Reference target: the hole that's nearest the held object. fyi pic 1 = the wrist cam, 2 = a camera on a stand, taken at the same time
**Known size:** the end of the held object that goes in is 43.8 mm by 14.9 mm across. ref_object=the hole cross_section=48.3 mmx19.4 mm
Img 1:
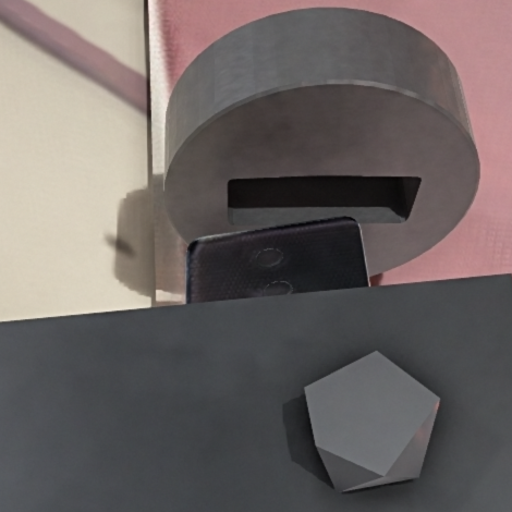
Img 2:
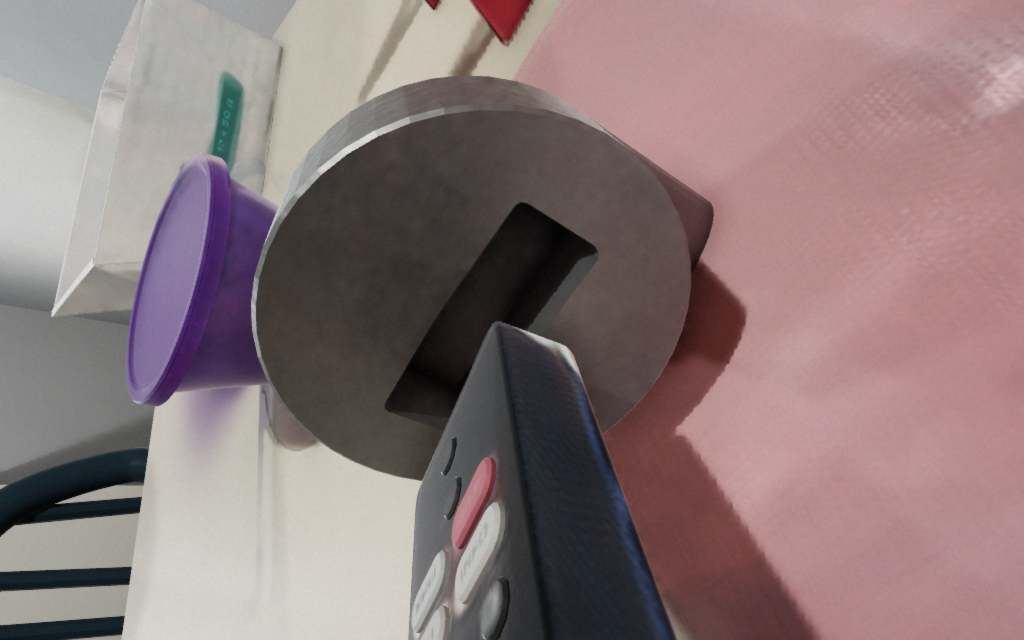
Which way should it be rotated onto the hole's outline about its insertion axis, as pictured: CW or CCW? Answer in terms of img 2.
CW
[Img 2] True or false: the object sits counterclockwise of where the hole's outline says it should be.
True.
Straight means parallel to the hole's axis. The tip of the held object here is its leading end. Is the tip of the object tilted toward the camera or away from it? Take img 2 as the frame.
away
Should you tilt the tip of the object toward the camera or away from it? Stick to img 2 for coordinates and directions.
toward
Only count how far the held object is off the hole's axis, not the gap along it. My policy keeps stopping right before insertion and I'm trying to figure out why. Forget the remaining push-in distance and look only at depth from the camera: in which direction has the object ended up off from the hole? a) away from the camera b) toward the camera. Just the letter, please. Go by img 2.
a
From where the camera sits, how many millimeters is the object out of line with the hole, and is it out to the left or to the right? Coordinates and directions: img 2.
4 mm, to the left
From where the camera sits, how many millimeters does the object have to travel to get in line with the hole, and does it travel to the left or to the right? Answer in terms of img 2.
4 mm, to the right
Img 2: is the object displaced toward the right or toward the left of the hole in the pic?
toward the left
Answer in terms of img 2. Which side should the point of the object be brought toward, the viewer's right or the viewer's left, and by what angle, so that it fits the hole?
The viewer's left, 5°
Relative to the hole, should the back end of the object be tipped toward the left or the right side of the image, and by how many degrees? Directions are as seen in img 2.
Toward the right side, 5 degrees
